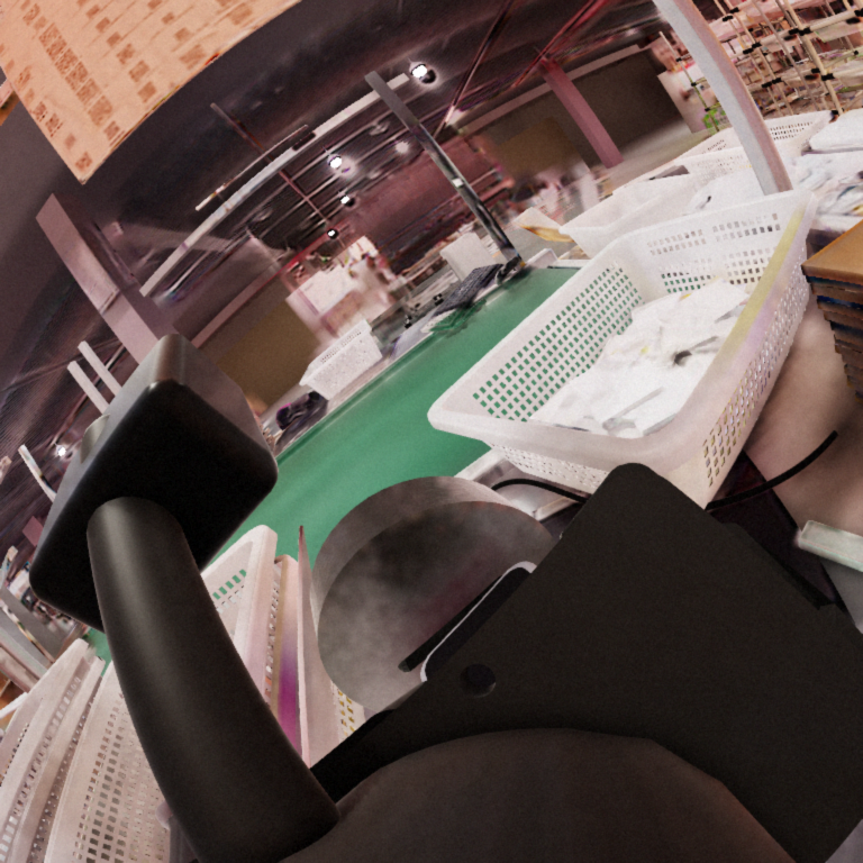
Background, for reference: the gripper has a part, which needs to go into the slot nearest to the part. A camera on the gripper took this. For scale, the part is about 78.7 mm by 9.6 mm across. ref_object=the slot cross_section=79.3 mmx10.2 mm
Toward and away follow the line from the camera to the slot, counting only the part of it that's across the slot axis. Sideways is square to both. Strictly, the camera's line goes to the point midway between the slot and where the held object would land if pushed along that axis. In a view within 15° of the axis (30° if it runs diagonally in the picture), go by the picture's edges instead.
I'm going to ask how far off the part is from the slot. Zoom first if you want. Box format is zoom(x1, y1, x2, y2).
zoom(360, 430, 630, 700)
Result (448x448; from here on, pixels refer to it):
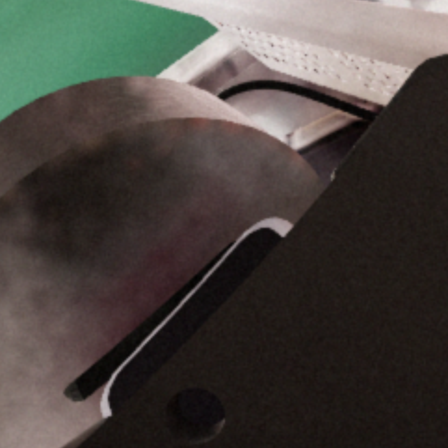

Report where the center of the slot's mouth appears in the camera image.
[156, 325]

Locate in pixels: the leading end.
[188, 308]

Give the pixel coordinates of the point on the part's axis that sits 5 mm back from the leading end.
[192, 315]

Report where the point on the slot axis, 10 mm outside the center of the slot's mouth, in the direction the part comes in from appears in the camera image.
[167, 342]

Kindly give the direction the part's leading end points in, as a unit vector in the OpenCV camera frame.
[-0.20, -0.04, 0.98]

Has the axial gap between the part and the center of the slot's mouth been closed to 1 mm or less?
No

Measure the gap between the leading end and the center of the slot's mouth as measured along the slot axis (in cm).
1.80 cm

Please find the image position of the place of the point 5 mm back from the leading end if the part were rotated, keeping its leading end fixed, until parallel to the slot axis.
[194, 317]

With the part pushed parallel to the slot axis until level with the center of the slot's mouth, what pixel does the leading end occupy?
[165, 278]

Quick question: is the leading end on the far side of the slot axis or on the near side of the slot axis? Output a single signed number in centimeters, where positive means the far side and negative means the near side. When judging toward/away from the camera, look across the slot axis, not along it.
-1.50

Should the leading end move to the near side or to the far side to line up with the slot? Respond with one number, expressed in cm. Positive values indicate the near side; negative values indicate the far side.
-1.50

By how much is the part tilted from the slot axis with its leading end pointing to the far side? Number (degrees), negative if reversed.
11.9

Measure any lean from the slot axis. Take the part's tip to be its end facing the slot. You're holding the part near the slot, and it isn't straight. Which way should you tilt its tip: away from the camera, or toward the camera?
toward

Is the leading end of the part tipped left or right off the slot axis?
Right

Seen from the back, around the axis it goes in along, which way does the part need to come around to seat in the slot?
Clockwise

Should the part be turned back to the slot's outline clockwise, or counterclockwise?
clockwise
